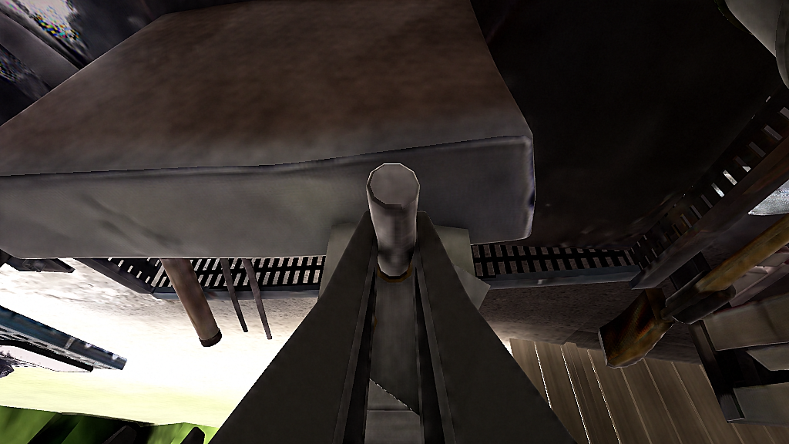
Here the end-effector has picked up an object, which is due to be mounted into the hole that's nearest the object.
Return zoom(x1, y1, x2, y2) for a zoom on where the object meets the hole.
zoom(320, 170, 460, 310)
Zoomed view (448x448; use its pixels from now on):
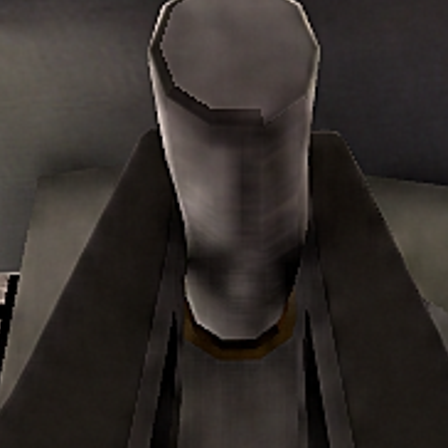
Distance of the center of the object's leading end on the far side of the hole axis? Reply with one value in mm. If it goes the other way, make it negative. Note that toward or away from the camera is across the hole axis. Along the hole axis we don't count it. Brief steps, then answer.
Leading end at (236, 295), hole at (236, 304)
Gap along the axis ≈ 4.7 mm
Pushed straight in, it lands at (235, 308)
Its miss has a component of 4.3 px to the near side
Scale that way ≈ 7.84 px/mm
Offset = 4.3 / 7.84 = 0.5 mm
=> -0.5
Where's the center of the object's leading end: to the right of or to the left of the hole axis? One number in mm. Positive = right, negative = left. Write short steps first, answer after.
Leading end at (236, 295), hole at (236, 304)
Gap along the axis ≈ 4.7 mm
Pushed straight in, it lands at (235, 308)
Its miss has a component of 0.9 px left
Scale that way ≈ 8.18 px/mm
Offset = 0.9 / 8.18 = 0.1 mm
=> -0.1
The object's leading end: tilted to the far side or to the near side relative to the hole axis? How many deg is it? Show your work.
If it were straight, the object would be seen about 20° from end-on
It's seen about 9° from end-on
Its rear end leans 20 - 9 = 11° to the near side, so its leading end points to the far side
=> Far side, 11 degrees
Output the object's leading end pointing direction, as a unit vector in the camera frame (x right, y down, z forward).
[-0.01, 0.28, 0.96]
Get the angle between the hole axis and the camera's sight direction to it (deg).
19 degrees
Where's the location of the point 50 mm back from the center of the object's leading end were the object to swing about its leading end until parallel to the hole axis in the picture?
(249, 60)
